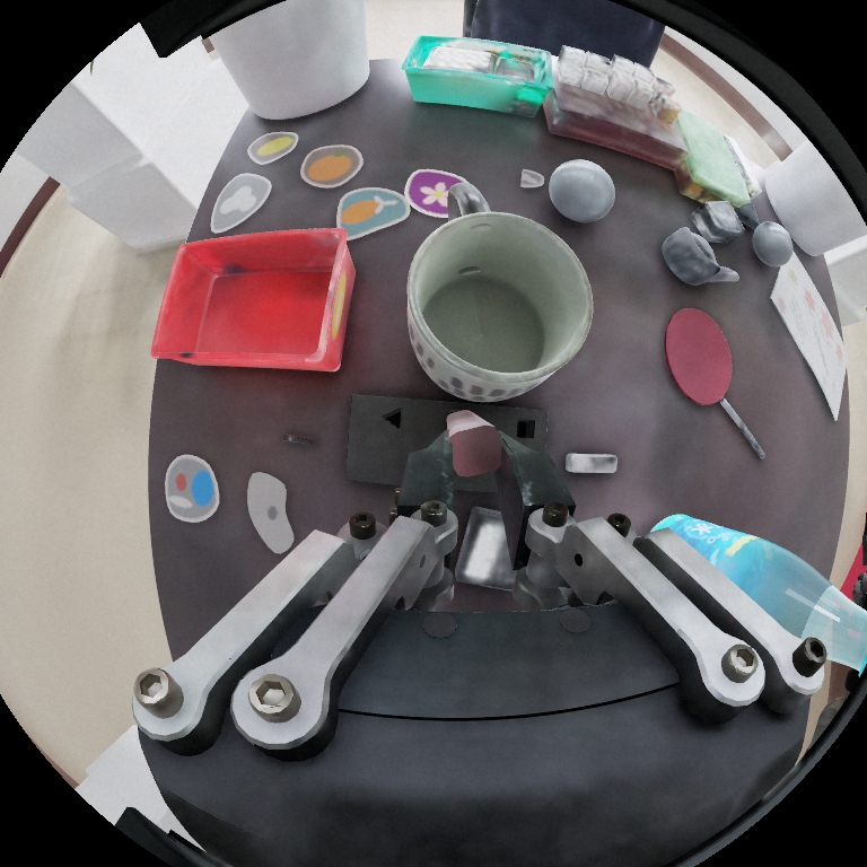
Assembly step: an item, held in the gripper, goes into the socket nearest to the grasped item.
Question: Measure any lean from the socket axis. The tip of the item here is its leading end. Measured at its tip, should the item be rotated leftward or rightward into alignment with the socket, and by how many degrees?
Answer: Leftward, 2°
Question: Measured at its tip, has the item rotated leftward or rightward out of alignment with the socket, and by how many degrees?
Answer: Rightward, 2°
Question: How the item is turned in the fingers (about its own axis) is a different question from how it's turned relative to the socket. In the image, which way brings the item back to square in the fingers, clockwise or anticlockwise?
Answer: clockwise
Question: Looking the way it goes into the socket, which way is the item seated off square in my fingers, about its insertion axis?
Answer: Counterclockwise
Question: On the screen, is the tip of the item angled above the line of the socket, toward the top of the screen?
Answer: Yes
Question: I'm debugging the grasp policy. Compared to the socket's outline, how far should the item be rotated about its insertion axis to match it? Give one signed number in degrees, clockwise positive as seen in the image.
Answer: 18°
